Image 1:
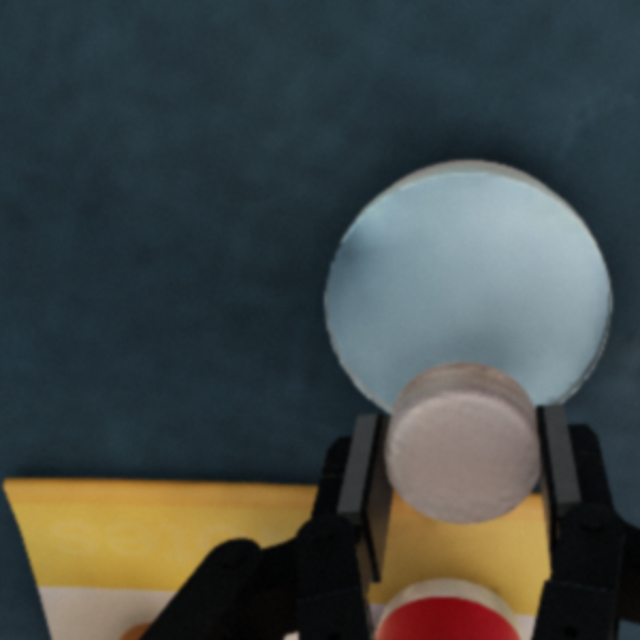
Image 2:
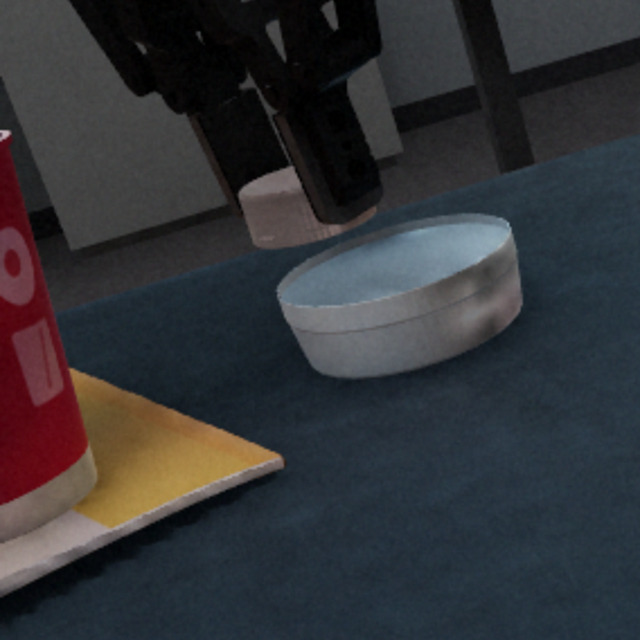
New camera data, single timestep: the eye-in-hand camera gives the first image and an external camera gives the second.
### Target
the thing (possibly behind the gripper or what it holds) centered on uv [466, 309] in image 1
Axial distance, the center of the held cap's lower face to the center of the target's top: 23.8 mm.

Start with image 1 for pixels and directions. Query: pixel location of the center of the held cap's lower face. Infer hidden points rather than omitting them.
(463, 426)
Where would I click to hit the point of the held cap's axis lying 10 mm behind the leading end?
(462, 447)
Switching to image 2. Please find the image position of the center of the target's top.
(397, 266)
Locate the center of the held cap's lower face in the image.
(315, 226)
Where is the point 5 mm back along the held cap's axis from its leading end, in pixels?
(311, 211)
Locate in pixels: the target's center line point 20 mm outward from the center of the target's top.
(380, 210)
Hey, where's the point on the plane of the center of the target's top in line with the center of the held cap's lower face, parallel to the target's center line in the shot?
(338, 295)
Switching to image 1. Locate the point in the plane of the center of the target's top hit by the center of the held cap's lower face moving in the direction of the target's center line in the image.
(464, 383)
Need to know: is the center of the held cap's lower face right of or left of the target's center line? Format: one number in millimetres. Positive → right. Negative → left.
0.0
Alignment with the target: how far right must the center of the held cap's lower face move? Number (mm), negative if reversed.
0.0
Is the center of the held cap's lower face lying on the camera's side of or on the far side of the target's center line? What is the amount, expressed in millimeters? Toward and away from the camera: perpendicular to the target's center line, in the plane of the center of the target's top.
23.3 mm to the far side
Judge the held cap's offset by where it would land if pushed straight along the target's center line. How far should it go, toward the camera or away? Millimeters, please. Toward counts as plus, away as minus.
+23.3 mm
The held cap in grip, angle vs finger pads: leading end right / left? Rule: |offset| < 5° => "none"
none
